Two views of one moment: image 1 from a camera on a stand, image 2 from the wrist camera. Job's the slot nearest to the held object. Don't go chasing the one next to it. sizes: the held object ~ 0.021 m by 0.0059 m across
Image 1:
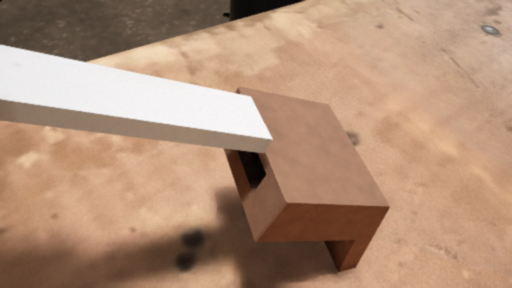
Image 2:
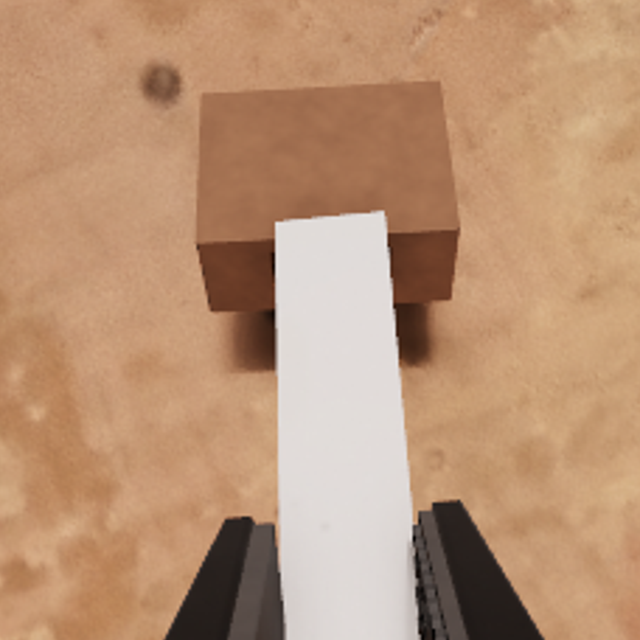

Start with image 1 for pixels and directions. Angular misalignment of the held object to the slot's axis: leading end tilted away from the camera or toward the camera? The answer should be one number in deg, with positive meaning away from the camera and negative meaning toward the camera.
1
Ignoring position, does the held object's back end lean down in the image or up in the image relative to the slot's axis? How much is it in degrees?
1° up
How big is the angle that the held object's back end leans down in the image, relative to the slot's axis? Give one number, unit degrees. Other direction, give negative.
-1
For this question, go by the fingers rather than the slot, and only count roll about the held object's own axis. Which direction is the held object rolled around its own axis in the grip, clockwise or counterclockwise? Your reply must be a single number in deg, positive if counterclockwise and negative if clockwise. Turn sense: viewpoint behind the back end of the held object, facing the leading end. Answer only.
1
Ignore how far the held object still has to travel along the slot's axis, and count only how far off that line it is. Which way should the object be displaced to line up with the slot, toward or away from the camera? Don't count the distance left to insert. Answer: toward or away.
away
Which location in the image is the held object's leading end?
(257, 123)
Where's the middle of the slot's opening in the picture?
(248, 155)
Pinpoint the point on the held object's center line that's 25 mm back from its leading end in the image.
(184, 111)
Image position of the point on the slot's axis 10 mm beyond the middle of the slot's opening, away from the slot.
(223, 153)
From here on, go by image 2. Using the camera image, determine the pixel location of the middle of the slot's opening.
(331, 266)
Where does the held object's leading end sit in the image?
(331, 228)
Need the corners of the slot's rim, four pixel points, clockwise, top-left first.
(269, 252), (391, 245), (390, 279), (273, 285)
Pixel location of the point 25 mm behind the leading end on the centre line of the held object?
(336, 327)
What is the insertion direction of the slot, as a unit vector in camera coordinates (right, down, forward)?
[-0.03, -0.89, 0.46]
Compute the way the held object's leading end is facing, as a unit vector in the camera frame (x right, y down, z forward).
[-0.03, -0.88, 0.48]
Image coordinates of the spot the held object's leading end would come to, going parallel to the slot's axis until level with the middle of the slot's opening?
(330, 211)
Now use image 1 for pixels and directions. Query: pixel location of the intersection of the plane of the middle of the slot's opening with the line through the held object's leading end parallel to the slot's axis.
(268, 125)
